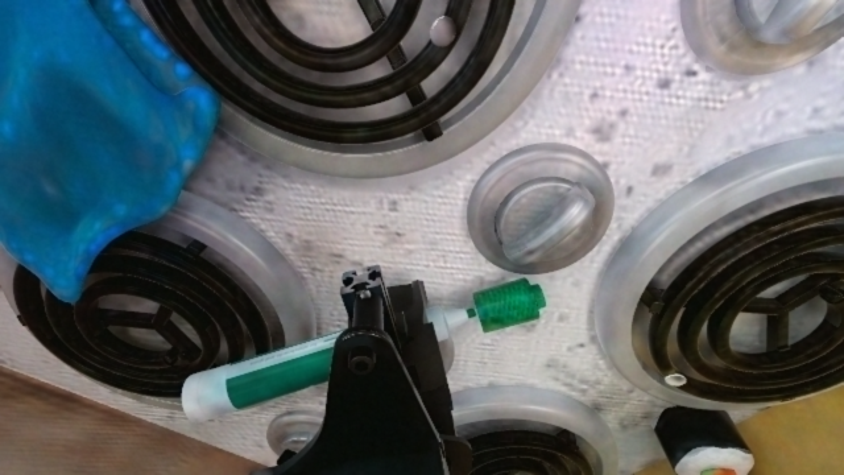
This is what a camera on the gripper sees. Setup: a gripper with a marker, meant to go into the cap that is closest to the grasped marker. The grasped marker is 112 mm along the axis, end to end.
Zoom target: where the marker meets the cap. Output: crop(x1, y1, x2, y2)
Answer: crop(420, 230, 560, 370)
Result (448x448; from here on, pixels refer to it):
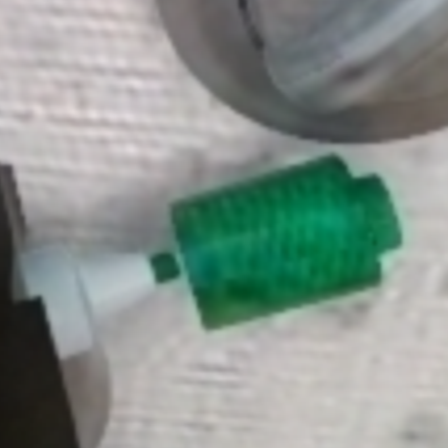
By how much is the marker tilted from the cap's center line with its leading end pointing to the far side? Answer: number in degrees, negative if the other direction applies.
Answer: 11
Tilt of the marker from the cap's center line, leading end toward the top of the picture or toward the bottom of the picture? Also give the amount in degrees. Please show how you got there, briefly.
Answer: Leading end at [176, 263]
10 mm back along its center line: [102, 286]
If it were straight, that would be at [101, 284]
The difference has a component of 2.3 px toward the bottom of the picture
At about 8.04 px/mm, that's 2.3 / 8.04 = 0.3 mm
Its rear end leans asin(0.3 / 10) = 2° that way, so its leading end points toward the top of the picture
=> up, 2°
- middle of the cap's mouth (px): [185, 266]
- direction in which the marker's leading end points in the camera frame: [0.96, -0.27, 0.10]
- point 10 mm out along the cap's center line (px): [111, 287]
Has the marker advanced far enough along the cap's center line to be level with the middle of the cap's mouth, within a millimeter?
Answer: yes
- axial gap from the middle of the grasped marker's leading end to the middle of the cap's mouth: 0.9 mm
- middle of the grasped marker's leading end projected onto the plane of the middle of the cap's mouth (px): [183, 261]
